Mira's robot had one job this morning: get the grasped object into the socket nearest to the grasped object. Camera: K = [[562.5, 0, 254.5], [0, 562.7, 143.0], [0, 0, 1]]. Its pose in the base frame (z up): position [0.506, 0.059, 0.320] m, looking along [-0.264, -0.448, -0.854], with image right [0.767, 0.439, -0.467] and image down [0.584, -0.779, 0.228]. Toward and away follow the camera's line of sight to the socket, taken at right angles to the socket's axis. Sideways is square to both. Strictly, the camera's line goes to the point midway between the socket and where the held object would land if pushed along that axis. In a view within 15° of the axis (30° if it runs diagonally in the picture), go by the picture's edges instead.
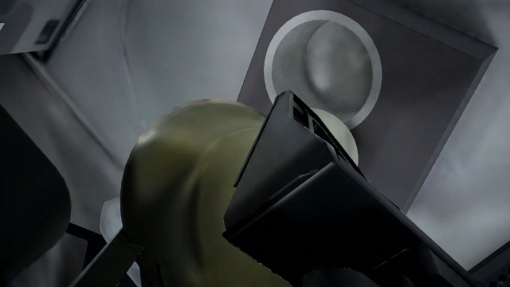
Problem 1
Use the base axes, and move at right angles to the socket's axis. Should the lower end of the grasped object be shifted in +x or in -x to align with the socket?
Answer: -x
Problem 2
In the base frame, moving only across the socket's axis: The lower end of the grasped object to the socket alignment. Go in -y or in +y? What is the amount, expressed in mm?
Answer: 30.4 mm +y
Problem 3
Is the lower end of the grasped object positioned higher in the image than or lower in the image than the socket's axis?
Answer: lower
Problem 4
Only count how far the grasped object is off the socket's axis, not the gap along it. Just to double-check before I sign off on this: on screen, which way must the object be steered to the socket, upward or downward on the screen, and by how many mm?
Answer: Upward, 30.7 mm
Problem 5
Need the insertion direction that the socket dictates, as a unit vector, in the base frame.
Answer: [0.00, 0.00, -1.00]
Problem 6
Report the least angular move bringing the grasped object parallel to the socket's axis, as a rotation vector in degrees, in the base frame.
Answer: [9, -3, 0]
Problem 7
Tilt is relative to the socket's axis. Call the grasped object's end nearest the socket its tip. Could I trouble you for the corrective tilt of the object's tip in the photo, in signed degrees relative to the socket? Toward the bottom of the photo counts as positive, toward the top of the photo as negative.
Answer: -2°
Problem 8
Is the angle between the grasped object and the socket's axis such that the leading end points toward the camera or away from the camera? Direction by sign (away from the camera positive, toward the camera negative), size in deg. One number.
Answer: 10
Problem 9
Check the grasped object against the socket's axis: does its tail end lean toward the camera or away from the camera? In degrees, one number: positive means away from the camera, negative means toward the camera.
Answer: -10
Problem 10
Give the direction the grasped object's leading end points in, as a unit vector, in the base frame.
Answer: [-0.06, -0.16, -0.98]
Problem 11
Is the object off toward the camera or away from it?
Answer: away
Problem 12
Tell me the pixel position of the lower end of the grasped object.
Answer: (308, 157)
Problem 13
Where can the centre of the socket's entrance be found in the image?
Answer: (319, 74)
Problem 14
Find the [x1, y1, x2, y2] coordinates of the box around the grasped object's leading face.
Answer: [261, 107, 358, 205]
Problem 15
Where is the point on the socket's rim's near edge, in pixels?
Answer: (366, 49)
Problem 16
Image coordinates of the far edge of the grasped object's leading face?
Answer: (266, 176)
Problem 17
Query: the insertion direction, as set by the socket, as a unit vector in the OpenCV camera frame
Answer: [0.47, -0.23, 0.85]
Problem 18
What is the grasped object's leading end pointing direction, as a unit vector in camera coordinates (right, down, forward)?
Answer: [0.34, -0.13, 0.93]
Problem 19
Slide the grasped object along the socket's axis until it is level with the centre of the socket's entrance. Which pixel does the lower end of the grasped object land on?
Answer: (318, 151)
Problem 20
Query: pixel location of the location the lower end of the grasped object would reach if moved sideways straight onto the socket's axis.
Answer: (309, 78)
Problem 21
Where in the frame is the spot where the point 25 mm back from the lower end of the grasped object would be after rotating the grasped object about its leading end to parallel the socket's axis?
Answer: (284, 172)
